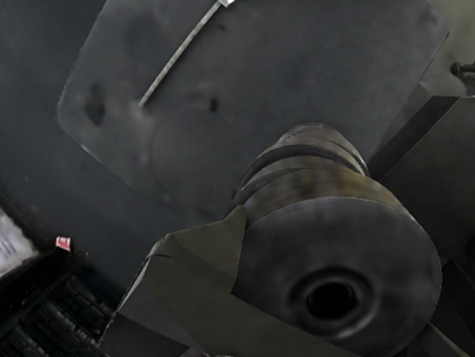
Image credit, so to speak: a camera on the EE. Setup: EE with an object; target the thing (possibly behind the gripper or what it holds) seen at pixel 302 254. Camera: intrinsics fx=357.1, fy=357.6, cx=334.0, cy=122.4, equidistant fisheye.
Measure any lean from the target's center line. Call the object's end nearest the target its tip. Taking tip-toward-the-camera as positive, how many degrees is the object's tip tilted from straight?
3 degrees
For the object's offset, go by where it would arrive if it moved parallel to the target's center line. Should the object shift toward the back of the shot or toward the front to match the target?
Toward the back
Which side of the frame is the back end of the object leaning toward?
Right
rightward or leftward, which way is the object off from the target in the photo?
rightward
